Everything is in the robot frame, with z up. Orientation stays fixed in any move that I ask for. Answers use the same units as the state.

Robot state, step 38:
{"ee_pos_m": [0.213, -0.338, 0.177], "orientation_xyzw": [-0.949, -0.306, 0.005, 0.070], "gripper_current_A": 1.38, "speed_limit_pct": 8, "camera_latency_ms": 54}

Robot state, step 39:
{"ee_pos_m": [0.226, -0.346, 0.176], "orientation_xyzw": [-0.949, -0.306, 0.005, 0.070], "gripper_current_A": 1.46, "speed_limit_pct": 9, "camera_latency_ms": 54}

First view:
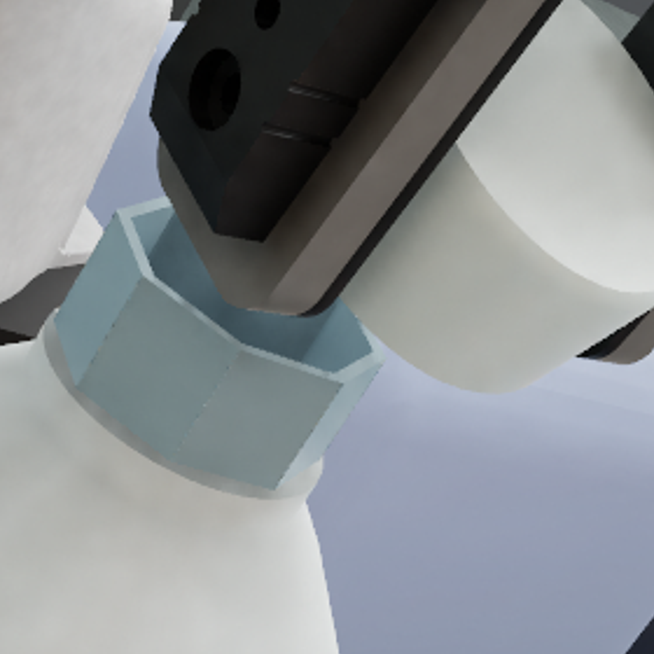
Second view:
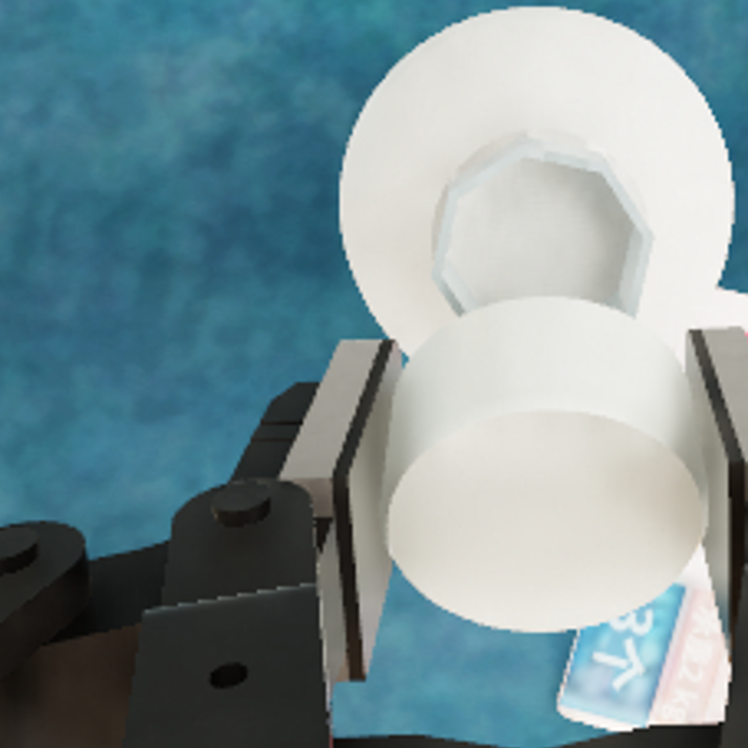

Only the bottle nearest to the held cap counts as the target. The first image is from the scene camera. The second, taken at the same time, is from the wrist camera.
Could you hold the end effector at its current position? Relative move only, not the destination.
[0.000, 0.000, 0.000]
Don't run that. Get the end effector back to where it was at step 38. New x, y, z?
[0.213, -0.338, 0.177]
